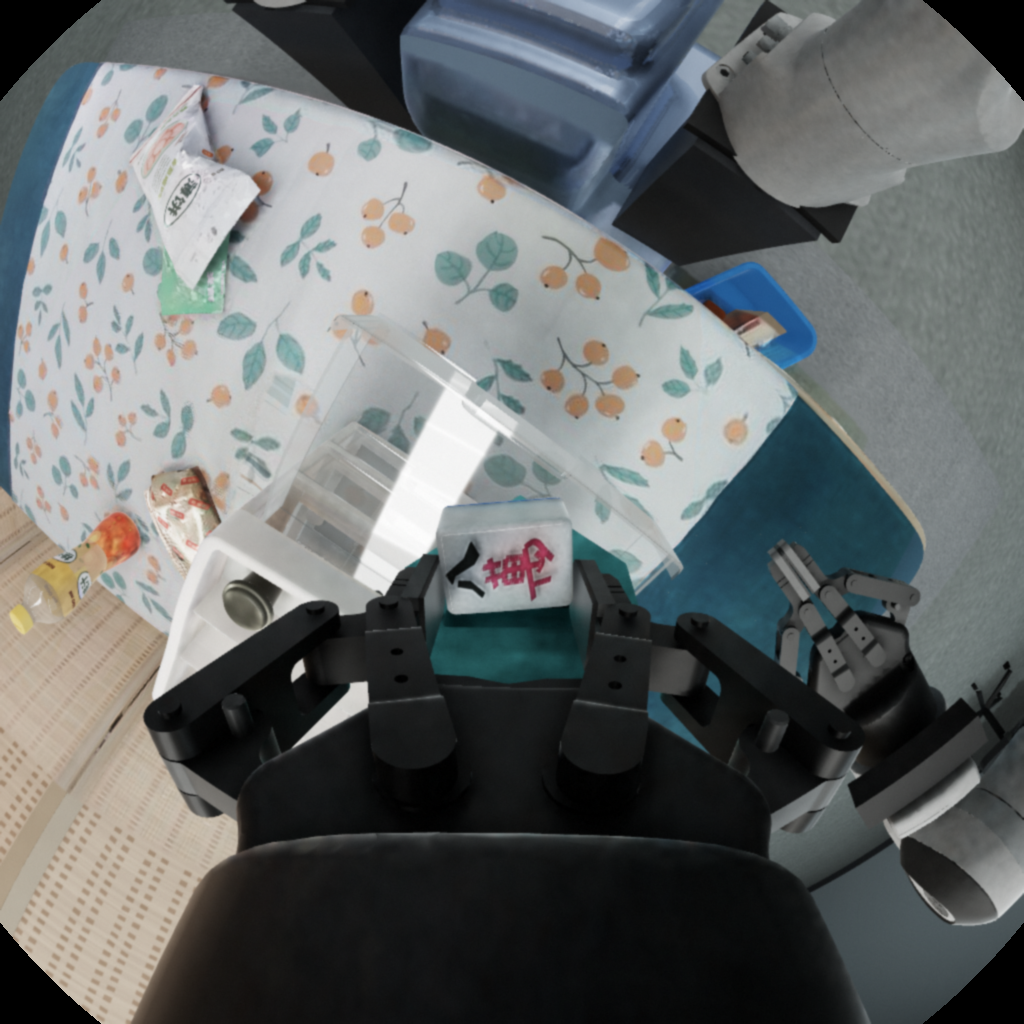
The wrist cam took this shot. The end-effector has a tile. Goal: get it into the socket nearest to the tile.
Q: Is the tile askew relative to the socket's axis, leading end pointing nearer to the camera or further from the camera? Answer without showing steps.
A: Nearer
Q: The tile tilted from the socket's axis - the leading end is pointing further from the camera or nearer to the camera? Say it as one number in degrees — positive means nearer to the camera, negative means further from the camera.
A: +4
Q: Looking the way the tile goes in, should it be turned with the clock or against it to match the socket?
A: With it
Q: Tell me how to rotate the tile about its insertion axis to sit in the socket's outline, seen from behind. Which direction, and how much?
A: Clockwise, 5 degrees
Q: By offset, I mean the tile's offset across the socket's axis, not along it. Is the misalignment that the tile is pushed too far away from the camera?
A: No
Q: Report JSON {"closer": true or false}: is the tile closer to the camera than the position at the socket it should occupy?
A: {"closer": true}
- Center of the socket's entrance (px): (509, 605)
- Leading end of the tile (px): (509, 596)
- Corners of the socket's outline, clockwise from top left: (453, 585), (571, 584), (575, 626), (441, 626)
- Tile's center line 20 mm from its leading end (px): (505, 547)
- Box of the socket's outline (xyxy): [441, 584, 575, 626]
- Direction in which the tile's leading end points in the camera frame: [0.07, 0.92, 0.37]
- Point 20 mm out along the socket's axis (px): (506, 561)
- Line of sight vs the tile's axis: 57°
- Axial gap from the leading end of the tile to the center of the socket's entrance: 7.8 mm
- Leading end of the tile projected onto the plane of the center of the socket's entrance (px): (510, 613)
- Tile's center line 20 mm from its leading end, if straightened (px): (506, 548)
